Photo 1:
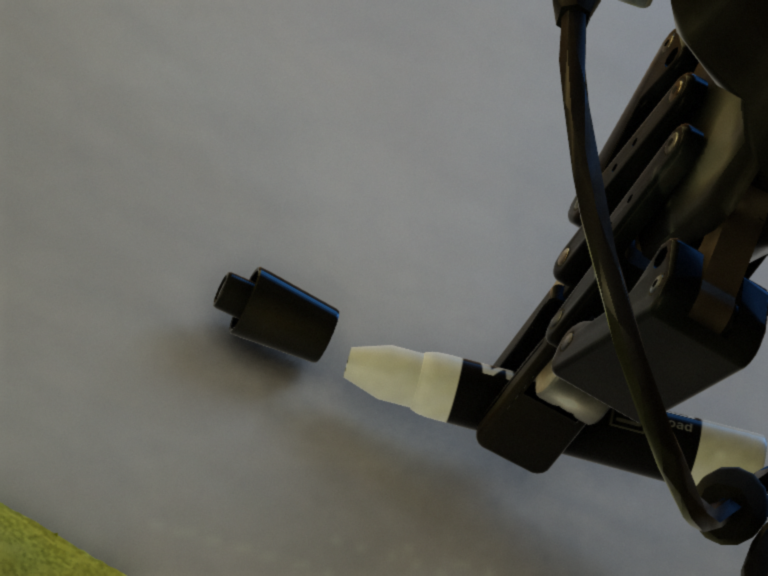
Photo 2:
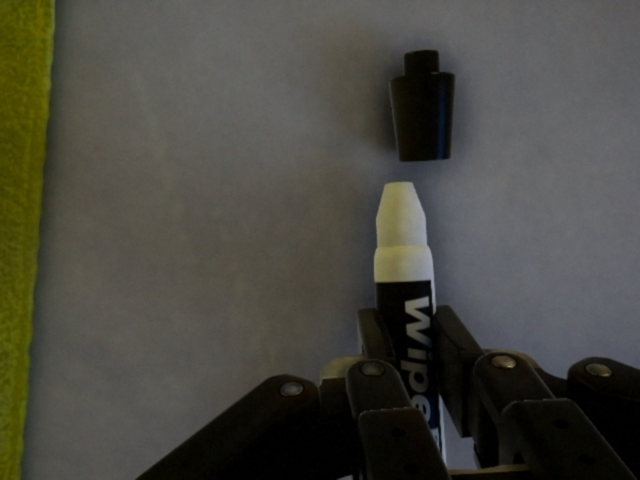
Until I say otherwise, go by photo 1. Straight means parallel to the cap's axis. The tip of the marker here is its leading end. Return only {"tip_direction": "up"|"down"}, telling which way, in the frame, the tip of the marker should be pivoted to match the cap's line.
{"tip_direction": "up"}

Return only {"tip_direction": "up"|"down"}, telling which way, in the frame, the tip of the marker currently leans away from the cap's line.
{"tip_direction": "down"}

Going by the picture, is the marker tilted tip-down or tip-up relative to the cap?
tip-down

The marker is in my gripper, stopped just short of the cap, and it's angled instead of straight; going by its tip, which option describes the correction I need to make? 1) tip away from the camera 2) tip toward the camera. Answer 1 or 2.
2

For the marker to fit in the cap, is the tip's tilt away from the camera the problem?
Yes

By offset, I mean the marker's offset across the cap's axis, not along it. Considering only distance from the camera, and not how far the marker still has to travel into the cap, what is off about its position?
It is too close to the camera

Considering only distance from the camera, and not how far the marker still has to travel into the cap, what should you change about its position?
Move it farther from the camera

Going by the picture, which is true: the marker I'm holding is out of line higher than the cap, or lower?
lower

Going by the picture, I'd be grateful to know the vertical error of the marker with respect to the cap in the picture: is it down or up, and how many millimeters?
Down, 3.9 mm
